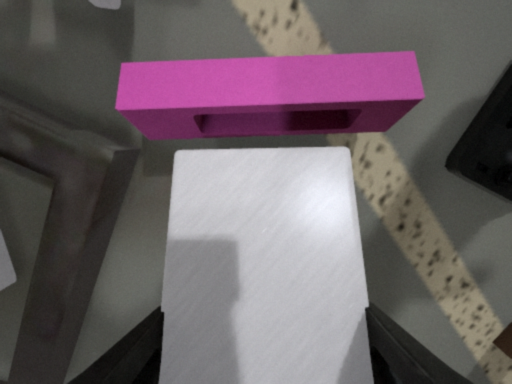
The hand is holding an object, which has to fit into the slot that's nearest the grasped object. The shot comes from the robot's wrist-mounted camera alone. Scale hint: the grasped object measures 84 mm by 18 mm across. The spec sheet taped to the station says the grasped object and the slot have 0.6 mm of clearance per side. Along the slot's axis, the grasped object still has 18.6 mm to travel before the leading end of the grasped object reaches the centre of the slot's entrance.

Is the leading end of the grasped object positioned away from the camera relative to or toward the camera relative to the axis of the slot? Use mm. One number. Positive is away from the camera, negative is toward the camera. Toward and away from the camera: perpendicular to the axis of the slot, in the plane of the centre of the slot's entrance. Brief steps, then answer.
Leading end at [261, 153], slot at [276, 122]
Gap along the axis ≈ 18.6 mm
Pushed straight in, it lands at [260, 121]
Its miss has a component of 2.2 px toward the camera
Scale that way ≈ 1.01 px/mm
Offset = 2.2 / 1.01 = 2.2 mm
Answer: -2.2
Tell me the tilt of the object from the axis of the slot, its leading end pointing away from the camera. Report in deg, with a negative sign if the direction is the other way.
1
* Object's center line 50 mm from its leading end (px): [262, 255]
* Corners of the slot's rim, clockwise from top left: [191, 114], [364, 108], [348, 128], [201, 133]
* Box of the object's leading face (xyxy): [174, 144, 350, 161]
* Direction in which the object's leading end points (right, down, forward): [-0.01, -0.97, 0.24]
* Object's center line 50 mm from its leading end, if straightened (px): [264, 255]
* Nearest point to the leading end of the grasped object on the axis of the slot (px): [277, 154]
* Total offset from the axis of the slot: 8.7 mm
